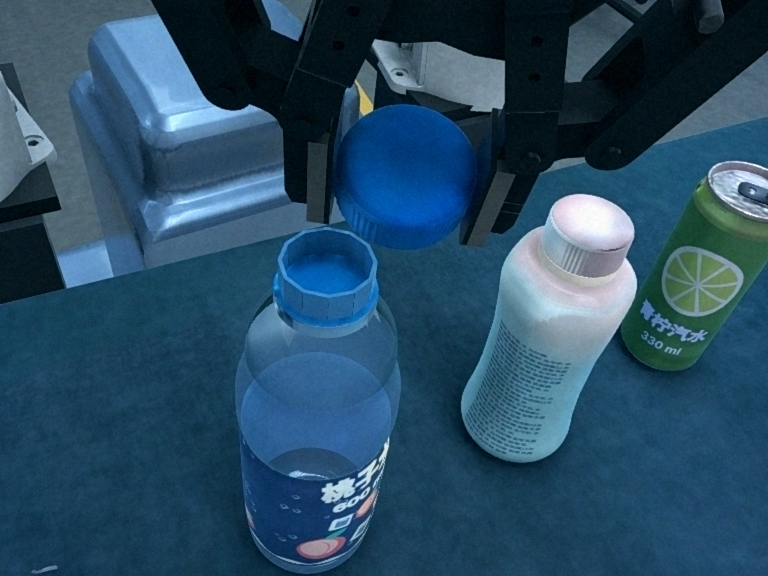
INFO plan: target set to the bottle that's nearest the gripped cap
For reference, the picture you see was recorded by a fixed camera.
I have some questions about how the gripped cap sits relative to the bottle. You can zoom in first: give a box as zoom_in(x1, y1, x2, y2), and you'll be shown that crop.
zoom_in(280, 70, 650, 440)
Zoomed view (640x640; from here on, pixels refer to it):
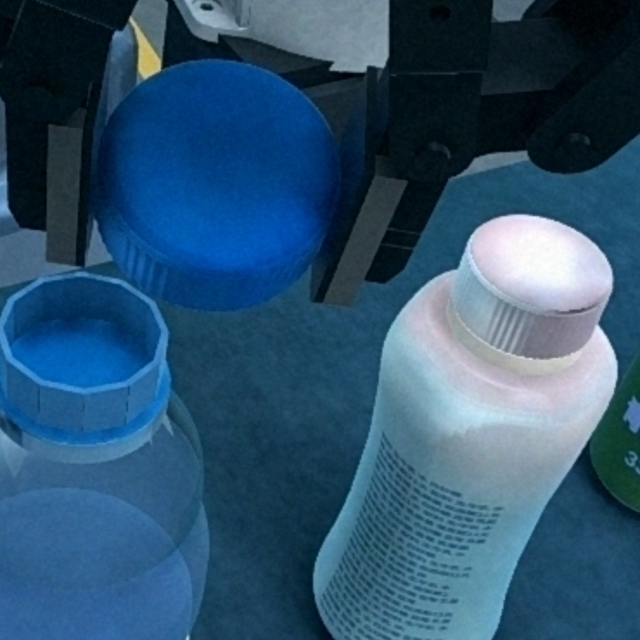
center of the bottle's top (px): (83, 330)
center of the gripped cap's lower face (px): (210, 204)
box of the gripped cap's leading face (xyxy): [94, 102, 326, 312]
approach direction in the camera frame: [-0.10, 0.68, 0.73]
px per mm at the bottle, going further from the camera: 3.5
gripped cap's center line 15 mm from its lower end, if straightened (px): (222, 132)
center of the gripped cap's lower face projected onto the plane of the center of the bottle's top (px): (184, 372)
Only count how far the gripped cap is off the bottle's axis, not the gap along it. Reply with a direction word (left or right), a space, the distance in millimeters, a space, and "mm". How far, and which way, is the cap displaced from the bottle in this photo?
right 20.9 mm
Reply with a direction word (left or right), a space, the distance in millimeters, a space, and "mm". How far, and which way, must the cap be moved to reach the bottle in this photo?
left 20.9 mm
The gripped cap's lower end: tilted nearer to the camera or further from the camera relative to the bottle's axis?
further
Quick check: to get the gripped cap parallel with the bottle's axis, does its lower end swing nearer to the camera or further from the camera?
nearer
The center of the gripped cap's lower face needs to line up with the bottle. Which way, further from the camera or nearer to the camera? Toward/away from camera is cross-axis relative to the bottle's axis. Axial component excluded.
further
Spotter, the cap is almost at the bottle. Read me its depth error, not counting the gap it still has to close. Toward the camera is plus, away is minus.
+8.5 mm
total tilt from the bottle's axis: 23.9°
